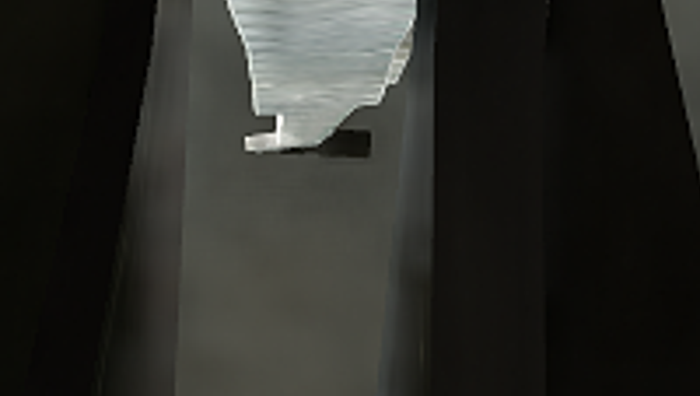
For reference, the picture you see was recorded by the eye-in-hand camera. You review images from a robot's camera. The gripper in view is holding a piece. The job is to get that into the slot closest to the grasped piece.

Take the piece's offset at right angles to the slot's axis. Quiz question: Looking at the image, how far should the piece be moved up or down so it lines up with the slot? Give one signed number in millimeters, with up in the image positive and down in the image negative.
+1 mm
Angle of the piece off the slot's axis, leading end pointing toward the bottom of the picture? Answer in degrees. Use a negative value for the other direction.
-7
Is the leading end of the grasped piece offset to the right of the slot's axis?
No
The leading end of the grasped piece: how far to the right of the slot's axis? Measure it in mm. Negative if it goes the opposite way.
-2
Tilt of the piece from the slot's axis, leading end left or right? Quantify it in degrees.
12° left
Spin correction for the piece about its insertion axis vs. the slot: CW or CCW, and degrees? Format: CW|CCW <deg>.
CW 11
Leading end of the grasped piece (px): (283, 142)
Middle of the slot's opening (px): (324, 142)
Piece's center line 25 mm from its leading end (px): (289, 110)
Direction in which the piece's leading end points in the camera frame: [0.04, 0.18, 0.98]
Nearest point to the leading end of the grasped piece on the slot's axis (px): (311, 127)
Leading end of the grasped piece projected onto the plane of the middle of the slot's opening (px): (297, 156)
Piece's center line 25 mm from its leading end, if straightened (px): (218, 75)
